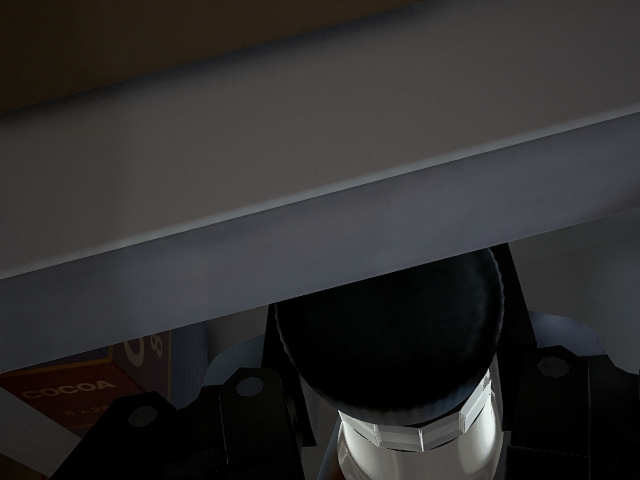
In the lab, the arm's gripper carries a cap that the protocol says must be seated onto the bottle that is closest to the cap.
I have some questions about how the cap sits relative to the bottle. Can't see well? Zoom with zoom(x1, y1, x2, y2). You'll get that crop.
zoom(230, 120, 590, 480)
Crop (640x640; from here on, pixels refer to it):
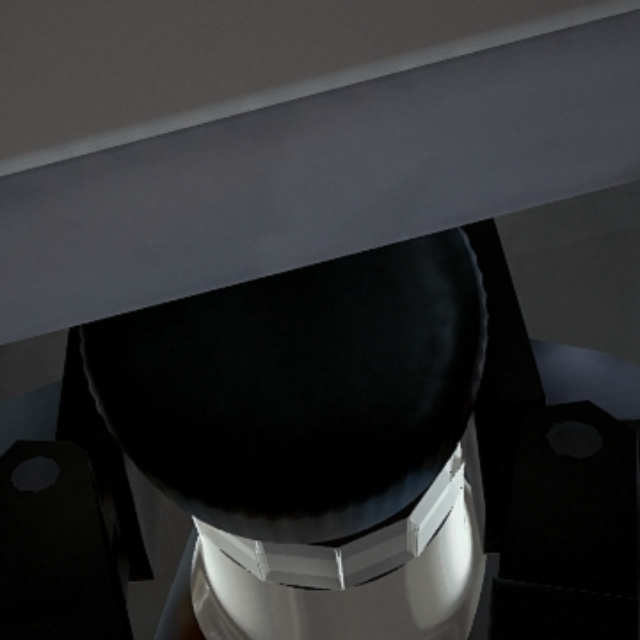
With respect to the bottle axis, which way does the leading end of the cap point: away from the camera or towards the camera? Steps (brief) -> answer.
If it were straight, the cap would be seen about 25° from end-on
It's seen about 17° from end-on
Its upper end leans 25 - 17 = 8° towards the camera, so its leading end points away from the camera
Answer: away
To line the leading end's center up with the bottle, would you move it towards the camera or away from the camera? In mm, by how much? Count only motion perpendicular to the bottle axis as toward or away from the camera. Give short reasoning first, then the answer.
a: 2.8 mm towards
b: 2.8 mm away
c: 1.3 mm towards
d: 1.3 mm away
Leading end at (288, 353), bottle at (312, 407)
Gap along the axis ≈ 9.4 mm
Pushed straight on, it lands at (293, 387)
Its miss has a component of 22.5 px away from the camera
Scale that way ≈ 8.14 px/mm
Offset = 22.5 / 8.14 = 2.8 mm
Answer: a
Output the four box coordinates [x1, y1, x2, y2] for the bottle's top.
[161, 272, 468, 559]
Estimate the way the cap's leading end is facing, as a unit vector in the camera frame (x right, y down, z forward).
[0.15, 0.39, 0.91]
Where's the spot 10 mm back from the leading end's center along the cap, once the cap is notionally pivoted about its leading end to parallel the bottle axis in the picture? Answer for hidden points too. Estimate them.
(281, 312)
